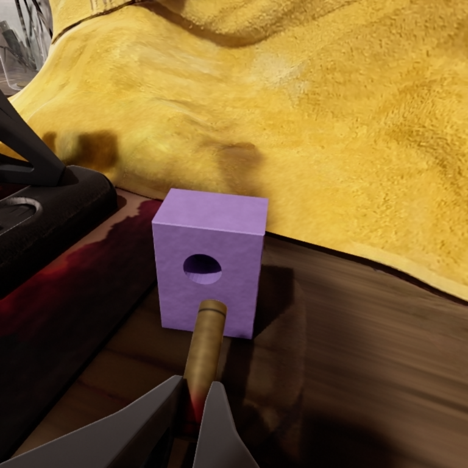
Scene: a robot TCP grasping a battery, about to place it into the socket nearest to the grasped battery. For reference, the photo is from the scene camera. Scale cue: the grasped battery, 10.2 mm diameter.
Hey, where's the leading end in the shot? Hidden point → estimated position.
(214,303)
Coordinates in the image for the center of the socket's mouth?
(202,269)
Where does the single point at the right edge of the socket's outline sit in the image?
(221,274)
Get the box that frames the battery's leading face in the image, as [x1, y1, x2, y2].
[200, 295, 227, 309]
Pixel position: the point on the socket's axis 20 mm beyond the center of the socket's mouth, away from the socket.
(191,305)
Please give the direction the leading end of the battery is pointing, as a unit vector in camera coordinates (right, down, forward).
[0.13, -0.76, 0.64]
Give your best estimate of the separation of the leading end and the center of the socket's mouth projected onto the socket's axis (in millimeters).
15.4 mm
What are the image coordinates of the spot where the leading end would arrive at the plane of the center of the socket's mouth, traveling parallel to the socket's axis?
(220,275)
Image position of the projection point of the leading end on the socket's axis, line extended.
(193,296)
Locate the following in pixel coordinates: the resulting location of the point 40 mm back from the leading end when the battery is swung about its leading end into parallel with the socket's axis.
(188,407)
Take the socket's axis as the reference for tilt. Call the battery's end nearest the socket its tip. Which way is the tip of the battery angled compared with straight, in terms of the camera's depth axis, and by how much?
Toward the camera, 15°
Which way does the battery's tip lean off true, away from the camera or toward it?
Toward
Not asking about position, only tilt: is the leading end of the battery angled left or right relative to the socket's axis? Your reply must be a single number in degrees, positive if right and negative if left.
-3
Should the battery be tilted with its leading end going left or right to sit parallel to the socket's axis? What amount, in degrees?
Right, 3°
